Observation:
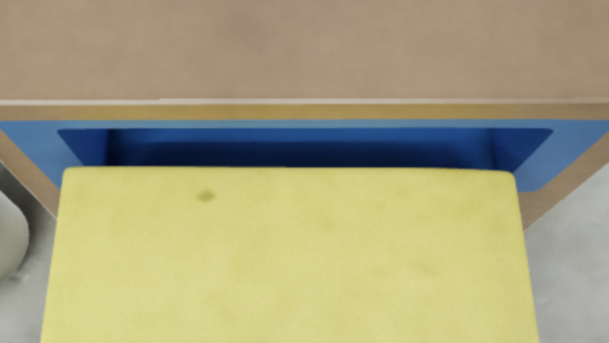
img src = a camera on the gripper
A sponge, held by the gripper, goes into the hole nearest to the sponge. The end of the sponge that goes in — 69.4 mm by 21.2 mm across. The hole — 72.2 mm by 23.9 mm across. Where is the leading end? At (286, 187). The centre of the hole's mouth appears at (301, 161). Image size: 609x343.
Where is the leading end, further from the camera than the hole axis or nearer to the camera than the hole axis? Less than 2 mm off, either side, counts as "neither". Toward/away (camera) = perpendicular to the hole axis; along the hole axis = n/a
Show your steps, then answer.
Leading end at (286, 187), hole at (301, 161)
Gap along the axis ≈ 2.1 mm
Pushed straight in, it lands at (286, 175)
Its miss has a component of 14.2 px further from the camera
Scale that way ≈ 2.36 px/mm
Offset = 14.2 / 2.36 = 6.0 mm
So: Further

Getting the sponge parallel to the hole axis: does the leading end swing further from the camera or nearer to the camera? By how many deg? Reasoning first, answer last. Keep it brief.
Leading end at (286, 187)
20 mm back along its center line: (287, 308)
If it were straight, that would be at (288, 308)
The difference has a component of 0.5 px further from the camera
At about 1.22 px/mm, that's 0.5 / 1.22 = 0.4 mm
Its rear end leans asin(0.4 / 20) = 1° that way, so its leading end points nearer to the camera
So: 1° further
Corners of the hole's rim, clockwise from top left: (55, 128), (557, 127), (501, 187), (97, 188)
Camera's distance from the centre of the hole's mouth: 10.1 cm
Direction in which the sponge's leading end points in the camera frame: [0.01, -0.92, 0.40]
